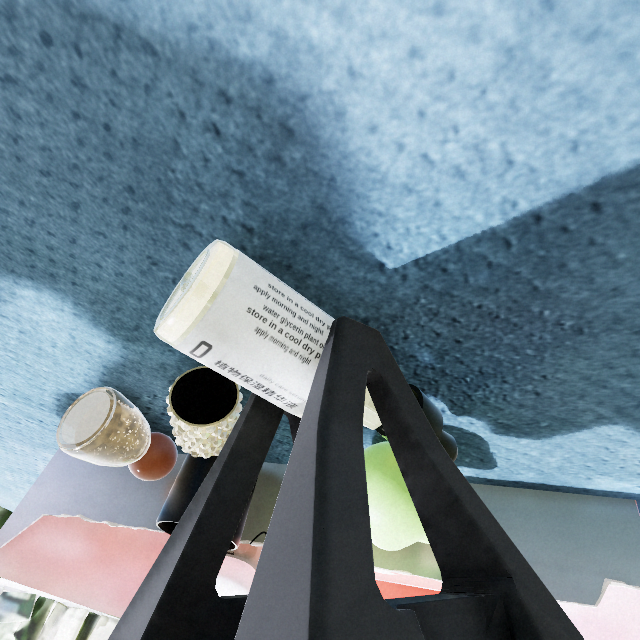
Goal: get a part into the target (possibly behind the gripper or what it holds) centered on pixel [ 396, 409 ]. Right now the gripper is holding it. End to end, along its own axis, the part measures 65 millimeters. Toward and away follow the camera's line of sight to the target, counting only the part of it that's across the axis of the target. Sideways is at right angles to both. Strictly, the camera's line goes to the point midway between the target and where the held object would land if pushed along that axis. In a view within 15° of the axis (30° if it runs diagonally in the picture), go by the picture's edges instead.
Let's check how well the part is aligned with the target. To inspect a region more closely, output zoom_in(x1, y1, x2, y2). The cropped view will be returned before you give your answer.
zoom_in(260, 250, 480, 470)
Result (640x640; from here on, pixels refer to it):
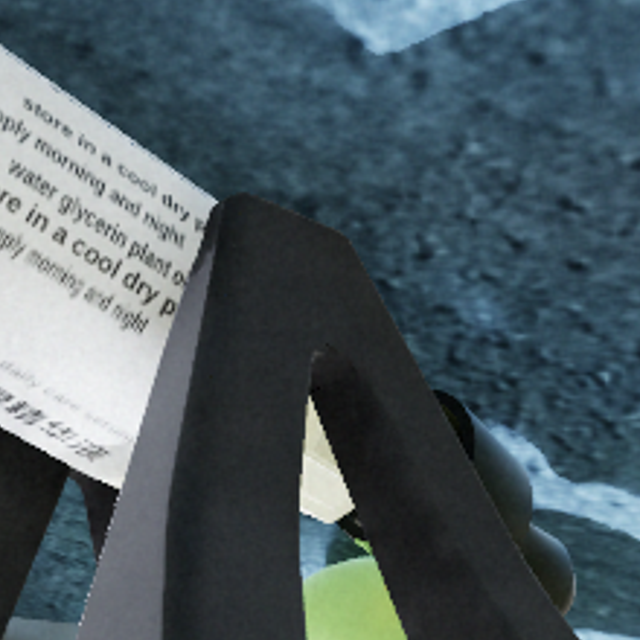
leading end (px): [343, 458]
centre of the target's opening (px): [398, 462]
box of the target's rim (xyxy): [336, 399, 463, 530]
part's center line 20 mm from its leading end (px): [196, 364]
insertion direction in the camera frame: [0.64, 0.61, 0.47]
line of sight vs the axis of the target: 46°
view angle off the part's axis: 54°
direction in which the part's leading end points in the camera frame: [0.75, 0.53, 0.39]
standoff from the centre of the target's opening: 6.3 mm
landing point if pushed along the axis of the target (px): [378, 489]
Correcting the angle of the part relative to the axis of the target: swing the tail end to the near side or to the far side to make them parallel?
near side
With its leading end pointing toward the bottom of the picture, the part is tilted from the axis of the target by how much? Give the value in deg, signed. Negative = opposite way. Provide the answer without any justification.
-7
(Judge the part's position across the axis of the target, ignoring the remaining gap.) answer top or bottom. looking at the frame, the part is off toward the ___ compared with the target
bottom
